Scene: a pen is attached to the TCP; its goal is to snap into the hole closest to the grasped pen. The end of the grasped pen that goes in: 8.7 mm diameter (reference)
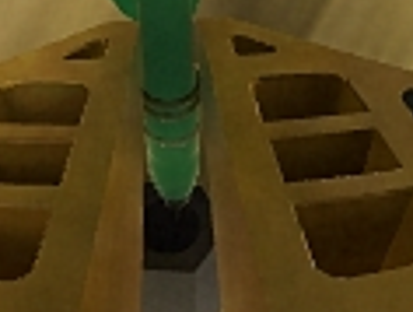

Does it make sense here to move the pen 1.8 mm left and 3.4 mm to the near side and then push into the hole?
Yes. It's already straight, so go ahead.
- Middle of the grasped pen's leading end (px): [176, 207]
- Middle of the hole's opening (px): [168, 226]
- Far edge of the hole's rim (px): [166, 198]
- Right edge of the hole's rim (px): [200, 223]
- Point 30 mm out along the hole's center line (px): [161, 142]
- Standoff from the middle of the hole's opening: 1.3 mm
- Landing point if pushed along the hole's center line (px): [176, 210]
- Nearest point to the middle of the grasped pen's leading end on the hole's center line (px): [168, 223]
